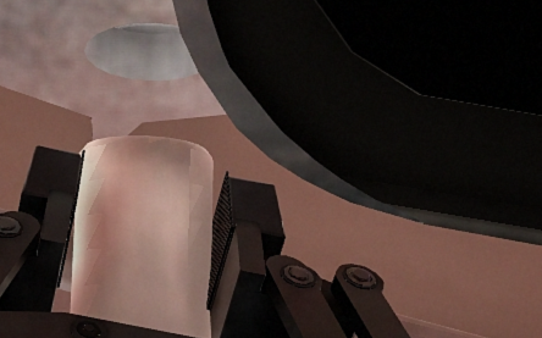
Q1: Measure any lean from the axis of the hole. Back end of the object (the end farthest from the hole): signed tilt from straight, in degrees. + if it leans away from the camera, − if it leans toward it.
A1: 7.1°
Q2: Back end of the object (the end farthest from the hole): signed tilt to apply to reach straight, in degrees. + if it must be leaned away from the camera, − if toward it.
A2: -7.1°
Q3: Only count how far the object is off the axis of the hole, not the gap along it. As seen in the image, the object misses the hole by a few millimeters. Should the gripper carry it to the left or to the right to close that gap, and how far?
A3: To the right, 0.7 mm
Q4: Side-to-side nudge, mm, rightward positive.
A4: 0.7 mm
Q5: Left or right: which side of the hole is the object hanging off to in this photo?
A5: left
